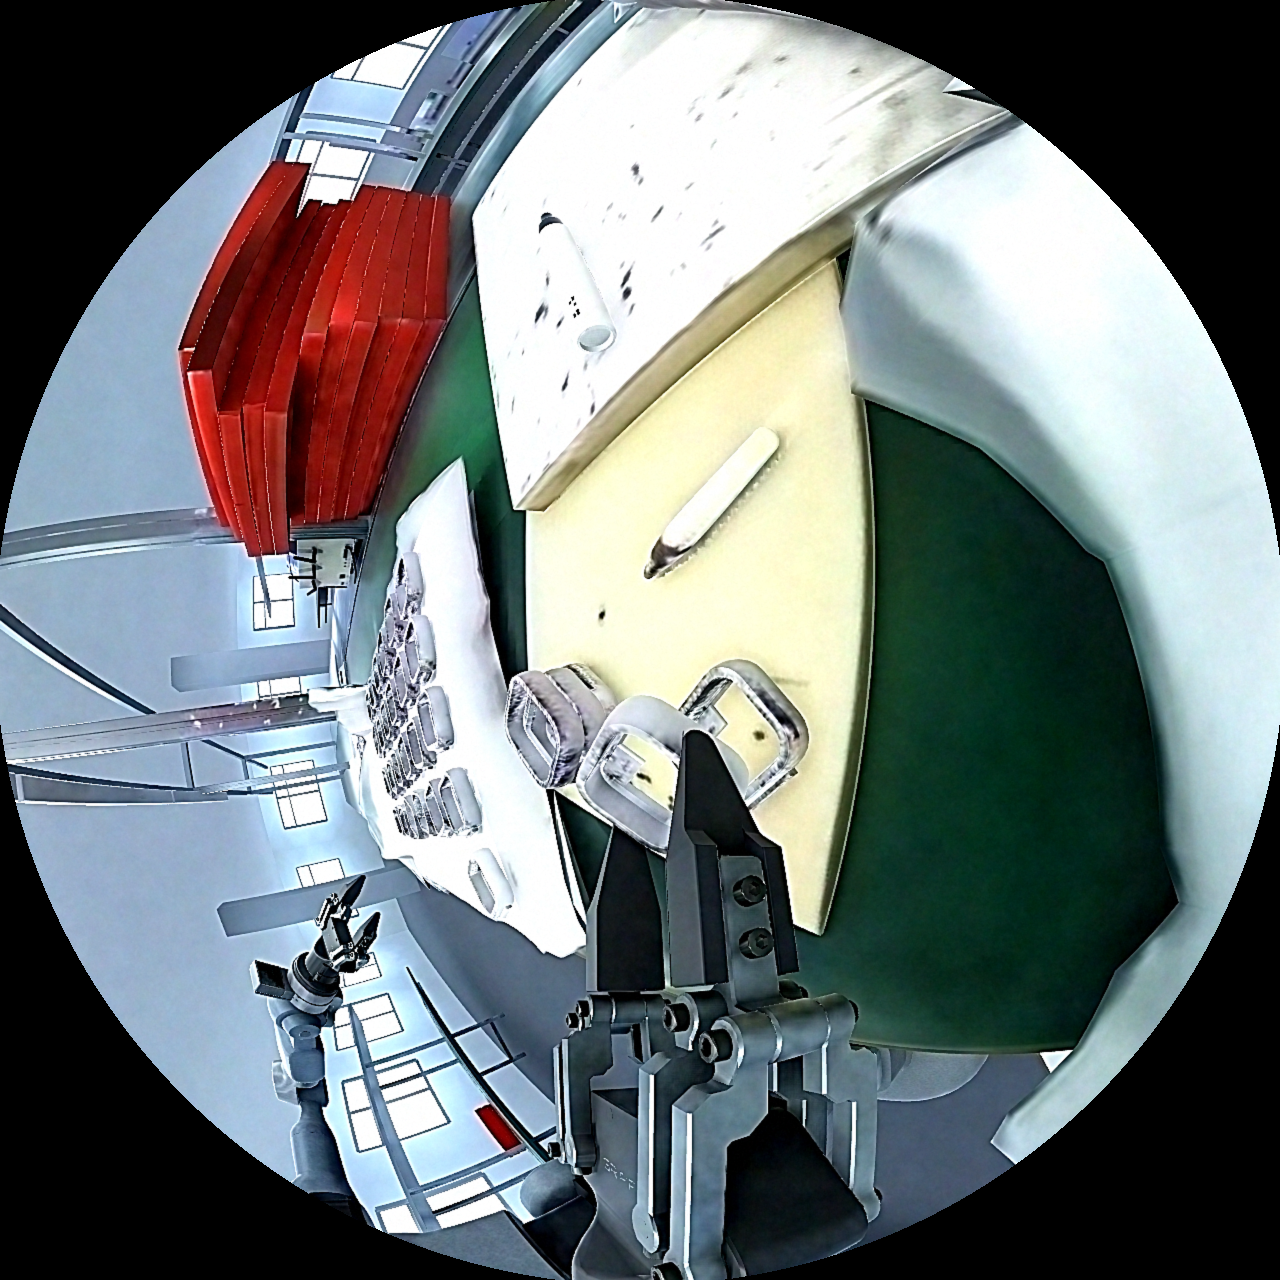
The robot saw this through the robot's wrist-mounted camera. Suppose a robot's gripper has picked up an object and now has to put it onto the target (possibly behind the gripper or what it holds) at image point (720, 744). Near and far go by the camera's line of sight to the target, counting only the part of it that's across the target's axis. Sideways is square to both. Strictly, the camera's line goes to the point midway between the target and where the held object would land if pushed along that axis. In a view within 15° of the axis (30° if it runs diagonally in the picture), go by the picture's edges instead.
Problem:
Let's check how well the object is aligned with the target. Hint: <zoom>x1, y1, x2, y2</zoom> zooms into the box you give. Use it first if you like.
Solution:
<zoom>560, 630, 920, 990</zoom>
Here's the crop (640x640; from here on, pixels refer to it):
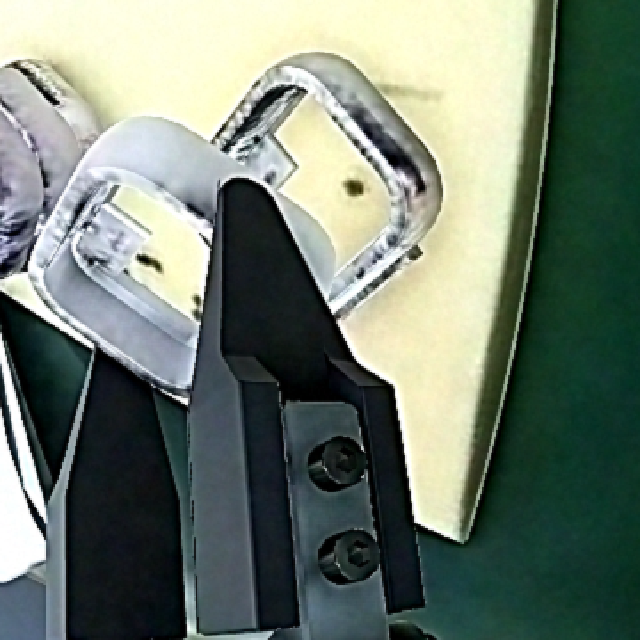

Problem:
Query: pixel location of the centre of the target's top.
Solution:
[284, 203]

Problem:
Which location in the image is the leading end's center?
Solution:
[184, 251]

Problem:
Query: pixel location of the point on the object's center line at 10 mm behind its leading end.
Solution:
[156, 292]

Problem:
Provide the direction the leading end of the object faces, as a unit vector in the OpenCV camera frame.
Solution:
[0.47, -0.46, 0.75]

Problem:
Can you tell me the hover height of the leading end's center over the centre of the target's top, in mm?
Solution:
26

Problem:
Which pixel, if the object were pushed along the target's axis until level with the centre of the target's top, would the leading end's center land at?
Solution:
[278, 210]

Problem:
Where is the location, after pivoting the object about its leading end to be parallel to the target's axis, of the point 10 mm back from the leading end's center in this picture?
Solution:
[140, 269]

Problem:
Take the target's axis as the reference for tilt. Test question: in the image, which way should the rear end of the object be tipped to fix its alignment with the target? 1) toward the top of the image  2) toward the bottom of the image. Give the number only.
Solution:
1

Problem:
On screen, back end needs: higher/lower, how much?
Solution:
Higher, 26°

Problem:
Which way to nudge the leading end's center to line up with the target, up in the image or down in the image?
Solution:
Up

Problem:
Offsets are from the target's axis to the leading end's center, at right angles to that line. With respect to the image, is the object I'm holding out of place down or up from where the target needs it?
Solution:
down

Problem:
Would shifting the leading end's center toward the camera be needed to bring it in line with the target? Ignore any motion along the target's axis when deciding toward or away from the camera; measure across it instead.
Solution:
Yes

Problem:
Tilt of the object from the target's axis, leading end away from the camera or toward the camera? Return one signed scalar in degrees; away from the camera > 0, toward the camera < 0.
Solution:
2

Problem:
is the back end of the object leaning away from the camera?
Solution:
no
